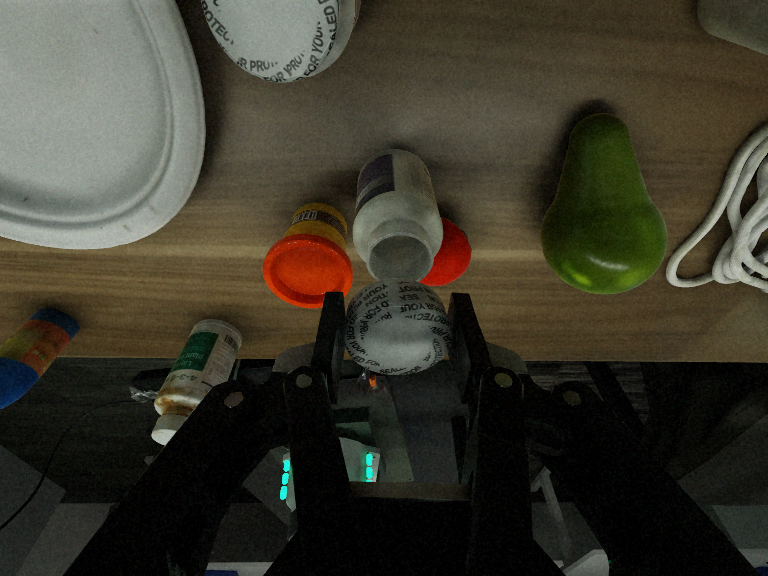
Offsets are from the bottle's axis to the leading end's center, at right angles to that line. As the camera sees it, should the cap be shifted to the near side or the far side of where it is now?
the near side
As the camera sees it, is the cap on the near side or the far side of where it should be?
the far side
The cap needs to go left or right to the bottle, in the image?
Right
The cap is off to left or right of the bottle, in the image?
Left
